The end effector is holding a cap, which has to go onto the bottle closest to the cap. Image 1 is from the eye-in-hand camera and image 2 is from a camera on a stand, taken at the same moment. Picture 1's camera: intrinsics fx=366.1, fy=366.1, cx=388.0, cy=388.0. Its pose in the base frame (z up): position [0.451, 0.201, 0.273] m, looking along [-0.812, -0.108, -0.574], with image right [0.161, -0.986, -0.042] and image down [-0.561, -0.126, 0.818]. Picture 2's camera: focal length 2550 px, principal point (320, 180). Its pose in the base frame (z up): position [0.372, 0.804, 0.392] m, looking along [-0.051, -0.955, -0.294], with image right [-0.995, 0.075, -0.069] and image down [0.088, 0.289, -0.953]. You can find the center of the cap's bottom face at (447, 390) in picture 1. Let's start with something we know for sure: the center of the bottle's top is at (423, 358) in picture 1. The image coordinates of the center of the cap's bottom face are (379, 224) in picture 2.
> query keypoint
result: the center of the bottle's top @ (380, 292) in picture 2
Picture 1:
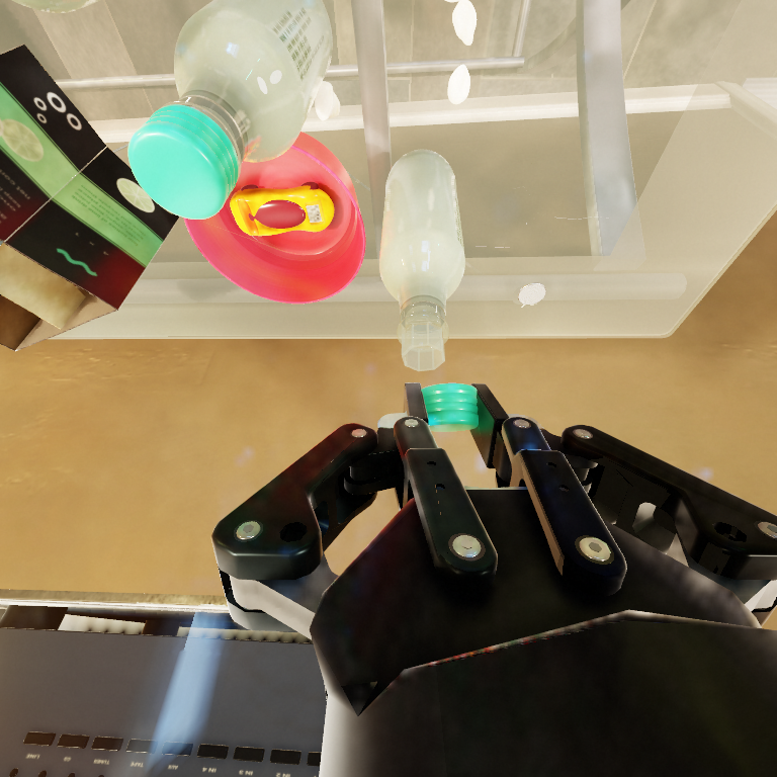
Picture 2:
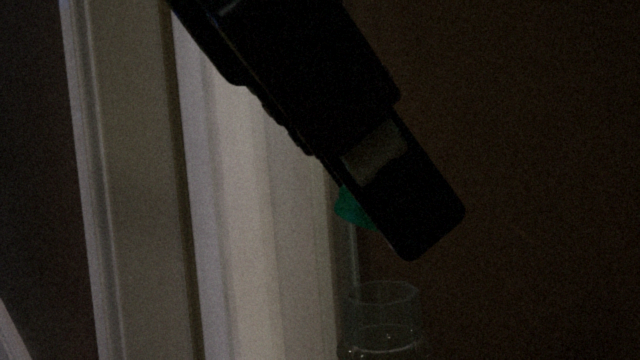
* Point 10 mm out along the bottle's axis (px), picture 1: (423, 375)
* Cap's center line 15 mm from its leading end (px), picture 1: (448, 423)
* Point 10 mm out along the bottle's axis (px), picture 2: (378, 257)
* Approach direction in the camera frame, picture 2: [0.07, 0.95, 0.29]
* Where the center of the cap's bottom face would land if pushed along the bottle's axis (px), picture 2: (383, 278)
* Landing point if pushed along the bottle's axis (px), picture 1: (445, 363)
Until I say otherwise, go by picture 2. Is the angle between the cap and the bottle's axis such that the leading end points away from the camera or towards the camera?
Towards
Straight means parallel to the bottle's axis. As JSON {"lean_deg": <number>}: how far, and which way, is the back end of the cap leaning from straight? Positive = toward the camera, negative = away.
{"lean_deg": -8}
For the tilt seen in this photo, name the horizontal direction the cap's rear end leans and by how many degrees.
Right, 19°
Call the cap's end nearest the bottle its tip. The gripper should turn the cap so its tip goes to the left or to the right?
So the tip goes to the right.
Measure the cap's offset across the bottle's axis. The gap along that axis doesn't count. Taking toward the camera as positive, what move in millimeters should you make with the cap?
11.2 mm
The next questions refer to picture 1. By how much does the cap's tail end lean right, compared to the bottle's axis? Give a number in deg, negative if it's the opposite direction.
0
